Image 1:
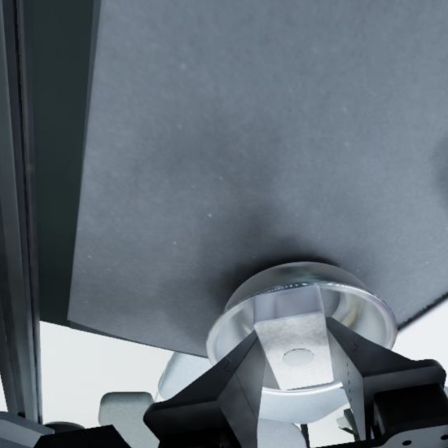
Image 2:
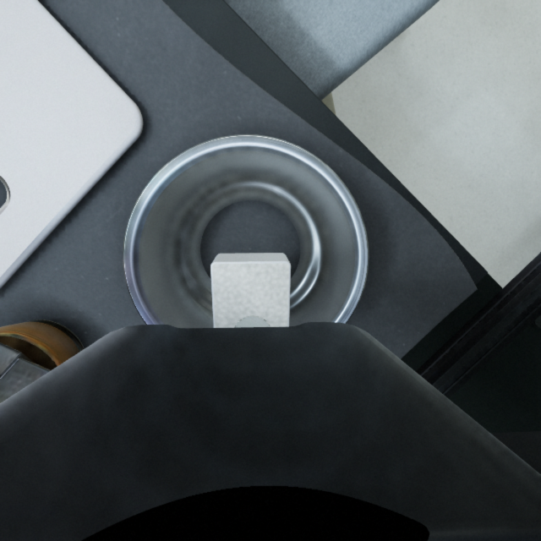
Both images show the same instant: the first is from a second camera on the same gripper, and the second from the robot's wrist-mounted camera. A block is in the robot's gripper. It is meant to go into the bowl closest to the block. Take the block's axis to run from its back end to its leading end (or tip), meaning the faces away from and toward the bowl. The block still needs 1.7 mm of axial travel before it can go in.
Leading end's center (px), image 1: (296, 330)
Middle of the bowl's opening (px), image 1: (302, 351)
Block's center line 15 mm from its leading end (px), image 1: (298, 349)
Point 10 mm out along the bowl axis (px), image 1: (304, 363)
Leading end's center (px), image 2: (251, 315)
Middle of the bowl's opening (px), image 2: (250, 268)
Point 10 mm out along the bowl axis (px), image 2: (249, 272)
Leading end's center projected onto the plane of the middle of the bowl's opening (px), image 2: (251, 314)
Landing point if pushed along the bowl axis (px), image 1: (295, 328)
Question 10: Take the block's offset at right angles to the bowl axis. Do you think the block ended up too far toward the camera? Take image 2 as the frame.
No
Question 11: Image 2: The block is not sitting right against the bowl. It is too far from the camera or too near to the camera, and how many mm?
Too far from the camera, by 26.5 mm.
